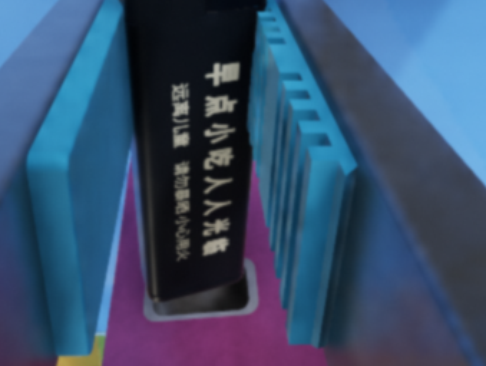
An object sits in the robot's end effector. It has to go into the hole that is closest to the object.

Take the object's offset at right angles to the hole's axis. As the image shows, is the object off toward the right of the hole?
No
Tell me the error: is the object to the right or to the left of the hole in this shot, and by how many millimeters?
To the left, 1.0 millimeters
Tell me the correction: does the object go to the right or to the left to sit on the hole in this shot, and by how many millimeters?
To the right, 1.0 millimeters
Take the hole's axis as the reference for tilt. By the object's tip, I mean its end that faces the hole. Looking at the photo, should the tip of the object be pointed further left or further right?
It should be pointed further right.
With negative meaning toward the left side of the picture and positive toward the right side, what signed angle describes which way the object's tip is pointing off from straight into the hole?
-8°
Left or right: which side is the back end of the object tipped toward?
Right
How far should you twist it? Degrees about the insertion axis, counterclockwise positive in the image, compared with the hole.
-16
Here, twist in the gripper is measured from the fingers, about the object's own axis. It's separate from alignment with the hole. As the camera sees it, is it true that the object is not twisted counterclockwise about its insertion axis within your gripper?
No
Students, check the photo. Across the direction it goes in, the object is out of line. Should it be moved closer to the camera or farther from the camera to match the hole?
Farther
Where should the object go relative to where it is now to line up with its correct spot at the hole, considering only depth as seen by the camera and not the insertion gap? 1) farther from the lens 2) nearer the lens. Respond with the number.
1
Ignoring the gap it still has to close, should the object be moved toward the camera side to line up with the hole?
No
